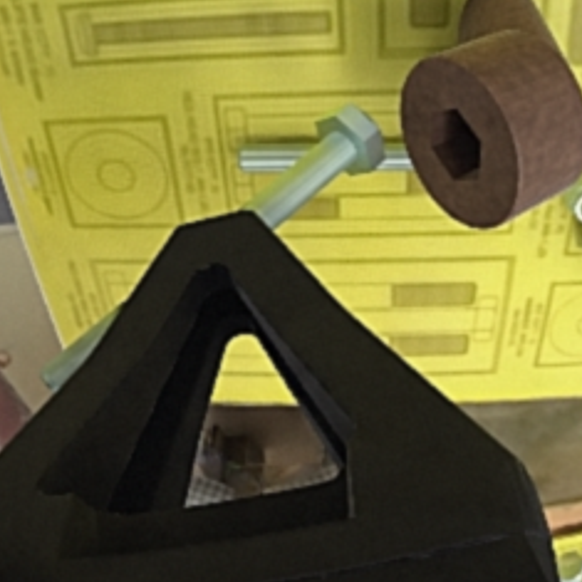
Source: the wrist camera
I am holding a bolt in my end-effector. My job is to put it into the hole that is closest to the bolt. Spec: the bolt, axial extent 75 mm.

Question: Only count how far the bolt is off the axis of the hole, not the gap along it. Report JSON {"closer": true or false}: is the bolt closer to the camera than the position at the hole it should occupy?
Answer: {"closer": false}

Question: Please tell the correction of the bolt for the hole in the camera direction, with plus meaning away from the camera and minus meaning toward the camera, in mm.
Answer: -9.2 mm

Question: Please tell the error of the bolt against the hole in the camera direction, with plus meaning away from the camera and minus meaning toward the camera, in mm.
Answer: +9.2 mm

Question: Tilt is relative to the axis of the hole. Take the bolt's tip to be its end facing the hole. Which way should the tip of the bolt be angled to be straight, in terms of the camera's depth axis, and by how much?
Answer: Toward the camera, 4°

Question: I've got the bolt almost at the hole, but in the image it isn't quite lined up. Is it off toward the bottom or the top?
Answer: top

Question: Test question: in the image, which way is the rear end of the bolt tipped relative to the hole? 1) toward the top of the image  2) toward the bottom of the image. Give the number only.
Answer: 2
